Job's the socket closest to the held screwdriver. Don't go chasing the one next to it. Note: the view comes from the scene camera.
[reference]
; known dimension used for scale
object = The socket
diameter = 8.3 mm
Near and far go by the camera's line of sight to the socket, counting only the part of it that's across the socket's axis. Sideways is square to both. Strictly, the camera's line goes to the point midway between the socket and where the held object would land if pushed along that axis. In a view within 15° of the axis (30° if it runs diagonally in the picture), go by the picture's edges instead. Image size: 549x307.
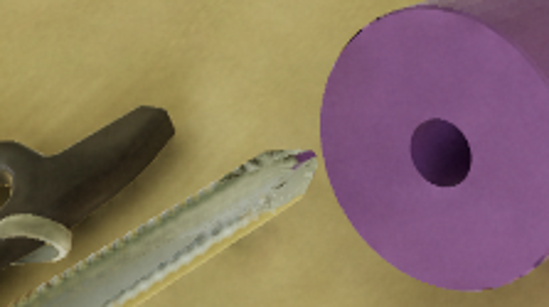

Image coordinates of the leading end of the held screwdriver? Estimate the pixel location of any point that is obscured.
(310, 158)
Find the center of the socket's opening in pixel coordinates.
(440, 153)
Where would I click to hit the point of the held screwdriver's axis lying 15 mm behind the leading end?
(201, 226)
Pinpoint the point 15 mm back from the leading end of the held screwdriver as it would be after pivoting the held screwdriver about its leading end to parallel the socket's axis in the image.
(210, 200)
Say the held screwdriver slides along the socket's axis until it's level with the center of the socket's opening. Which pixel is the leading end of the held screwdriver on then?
(415, 113)
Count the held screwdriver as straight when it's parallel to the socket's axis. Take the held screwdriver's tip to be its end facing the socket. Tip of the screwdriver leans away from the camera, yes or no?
No
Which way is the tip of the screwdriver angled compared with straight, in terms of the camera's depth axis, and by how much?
Toward the camera, 12°
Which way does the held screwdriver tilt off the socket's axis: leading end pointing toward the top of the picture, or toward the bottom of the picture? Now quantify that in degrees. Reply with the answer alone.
7 degrees up
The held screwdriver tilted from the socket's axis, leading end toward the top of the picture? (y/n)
yes
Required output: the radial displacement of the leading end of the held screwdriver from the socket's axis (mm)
5.4
